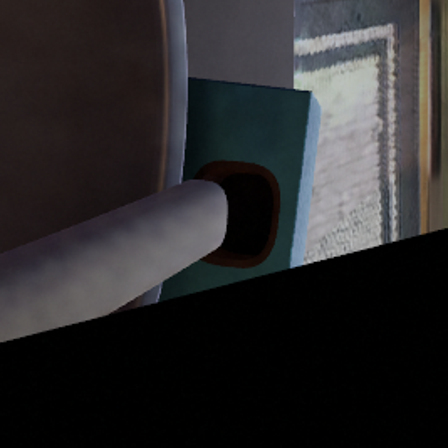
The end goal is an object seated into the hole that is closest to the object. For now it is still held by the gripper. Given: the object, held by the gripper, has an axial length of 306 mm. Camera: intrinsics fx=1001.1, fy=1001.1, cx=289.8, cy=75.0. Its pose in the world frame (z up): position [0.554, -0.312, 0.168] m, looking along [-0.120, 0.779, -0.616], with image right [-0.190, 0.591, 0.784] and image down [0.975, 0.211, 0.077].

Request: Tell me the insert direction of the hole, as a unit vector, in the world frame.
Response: [0.00, 0.85, -0.52]
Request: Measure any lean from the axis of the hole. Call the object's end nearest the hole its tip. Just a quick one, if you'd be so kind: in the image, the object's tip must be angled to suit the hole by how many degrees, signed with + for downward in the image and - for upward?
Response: +11.0°
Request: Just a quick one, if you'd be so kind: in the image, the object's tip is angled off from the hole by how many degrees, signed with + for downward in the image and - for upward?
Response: -11.0°
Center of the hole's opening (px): [232, 213]
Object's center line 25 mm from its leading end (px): [127, 248]
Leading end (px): [203, 213]
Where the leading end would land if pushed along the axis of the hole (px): [232, 214]
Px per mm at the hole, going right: 5.3
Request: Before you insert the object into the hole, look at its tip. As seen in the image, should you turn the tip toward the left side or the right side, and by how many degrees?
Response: The left side, 14.1 degrees
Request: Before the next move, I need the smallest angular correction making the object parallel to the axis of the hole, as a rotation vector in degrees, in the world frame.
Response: [-12, -7, -12]
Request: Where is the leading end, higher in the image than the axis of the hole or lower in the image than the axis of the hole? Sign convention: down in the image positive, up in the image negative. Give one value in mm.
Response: 0.1
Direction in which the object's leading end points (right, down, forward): [0.33, -0.06, 0.94]
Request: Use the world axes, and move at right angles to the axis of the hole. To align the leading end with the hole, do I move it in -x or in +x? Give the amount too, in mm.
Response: 0.1 mm -x
